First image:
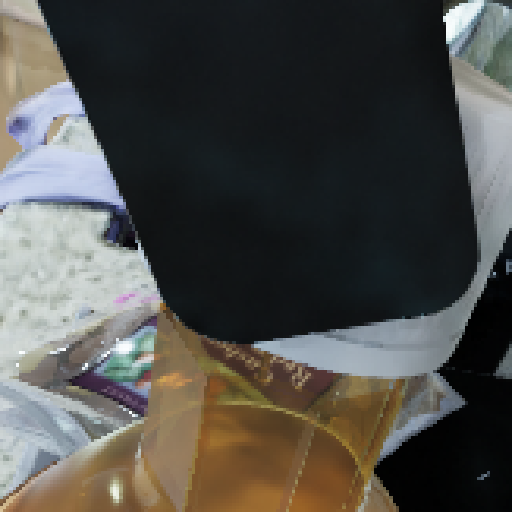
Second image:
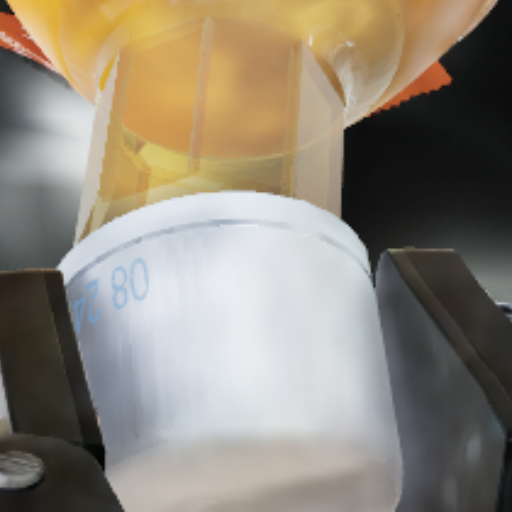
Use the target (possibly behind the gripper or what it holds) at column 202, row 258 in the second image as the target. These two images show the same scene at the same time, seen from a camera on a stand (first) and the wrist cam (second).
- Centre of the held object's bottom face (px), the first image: [312, 287]
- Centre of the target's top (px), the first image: [303, 324]
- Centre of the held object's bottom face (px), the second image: [206, 292]
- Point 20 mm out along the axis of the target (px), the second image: [188, 424]
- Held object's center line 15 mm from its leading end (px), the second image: [224, 425]
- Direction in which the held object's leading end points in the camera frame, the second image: [-0.01, -0.81, 0.59]
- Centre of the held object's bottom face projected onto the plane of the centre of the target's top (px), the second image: [209, 258]
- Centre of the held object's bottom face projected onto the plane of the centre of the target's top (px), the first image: [303, 320]
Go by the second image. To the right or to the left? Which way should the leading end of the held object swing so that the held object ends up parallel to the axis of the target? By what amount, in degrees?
10° right
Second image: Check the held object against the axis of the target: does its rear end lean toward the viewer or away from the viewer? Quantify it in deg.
4° away
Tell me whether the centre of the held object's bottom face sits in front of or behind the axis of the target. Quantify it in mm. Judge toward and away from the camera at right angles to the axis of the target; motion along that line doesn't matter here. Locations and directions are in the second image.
0 mm
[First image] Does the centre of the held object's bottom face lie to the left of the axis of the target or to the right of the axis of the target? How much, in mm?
0 mm
